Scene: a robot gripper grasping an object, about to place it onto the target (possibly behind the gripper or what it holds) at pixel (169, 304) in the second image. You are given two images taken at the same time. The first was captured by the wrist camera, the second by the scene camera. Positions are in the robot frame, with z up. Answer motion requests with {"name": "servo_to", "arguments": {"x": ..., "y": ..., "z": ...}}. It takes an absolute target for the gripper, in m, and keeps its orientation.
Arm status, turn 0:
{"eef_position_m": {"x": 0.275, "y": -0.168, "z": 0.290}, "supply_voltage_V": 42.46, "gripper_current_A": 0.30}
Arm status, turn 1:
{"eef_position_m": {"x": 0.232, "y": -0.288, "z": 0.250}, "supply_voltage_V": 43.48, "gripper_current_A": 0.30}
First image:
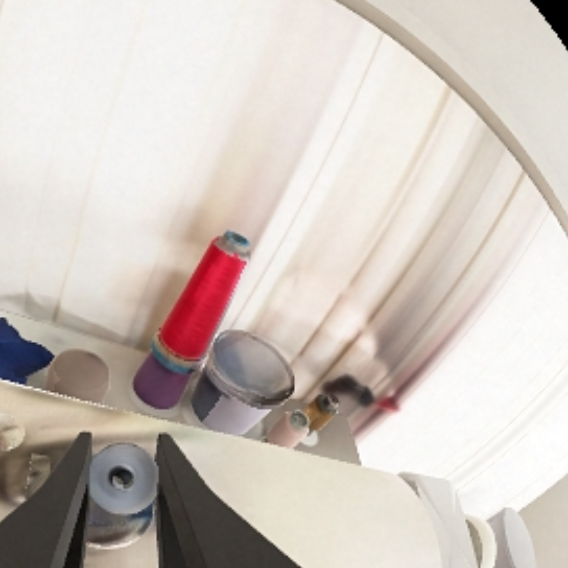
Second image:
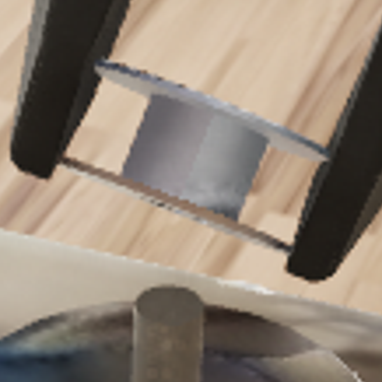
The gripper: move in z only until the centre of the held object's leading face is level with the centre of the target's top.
{"name": "servo_to", "arguments": {"x": 0.232, "y": -0.288, "z": 0.241}}
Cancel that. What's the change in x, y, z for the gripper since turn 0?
{"x": -0.043, "y": -0.120, "z": -0.040}
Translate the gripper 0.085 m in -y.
{"name": "servo_to", "arguments": {"x": 0.232, "y": -0.373, "z": 0.250}}
